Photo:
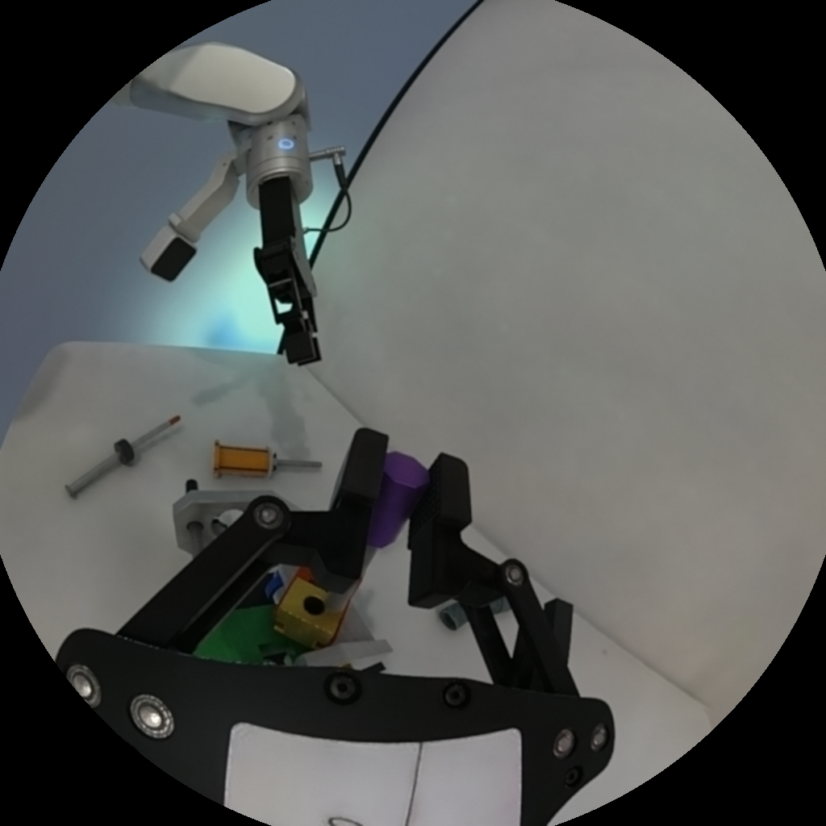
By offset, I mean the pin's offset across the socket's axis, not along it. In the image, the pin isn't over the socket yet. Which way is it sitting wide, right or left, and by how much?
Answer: Right, 6.8 mm
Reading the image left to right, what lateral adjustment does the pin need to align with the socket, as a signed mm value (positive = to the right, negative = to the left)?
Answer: -6.8 mm
